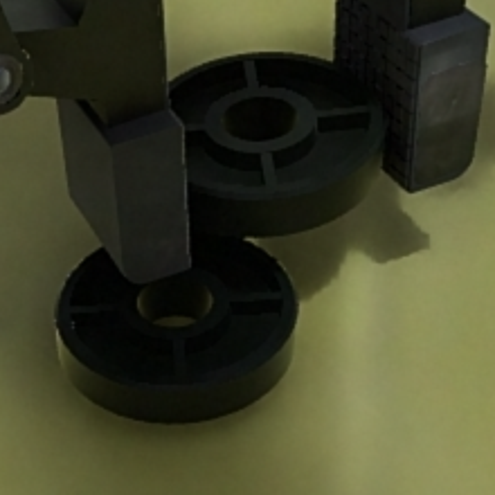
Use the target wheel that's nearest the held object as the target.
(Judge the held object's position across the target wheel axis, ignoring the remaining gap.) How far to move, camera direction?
16.6 mm toward the camera.
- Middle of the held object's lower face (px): (257, 164)
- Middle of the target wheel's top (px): (174, 301)
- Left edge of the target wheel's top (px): (53, 302)
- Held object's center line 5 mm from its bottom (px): (259, 127)
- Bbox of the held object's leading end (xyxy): [139, 94, 381, 241]
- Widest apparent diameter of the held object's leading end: 242 px
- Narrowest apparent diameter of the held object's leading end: 146 px
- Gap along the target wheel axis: 0.59 cm
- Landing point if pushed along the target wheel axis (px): (255, 205)
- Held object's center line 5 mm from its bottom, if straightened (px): (259, 127)
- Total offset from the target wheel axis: 1.88 cm
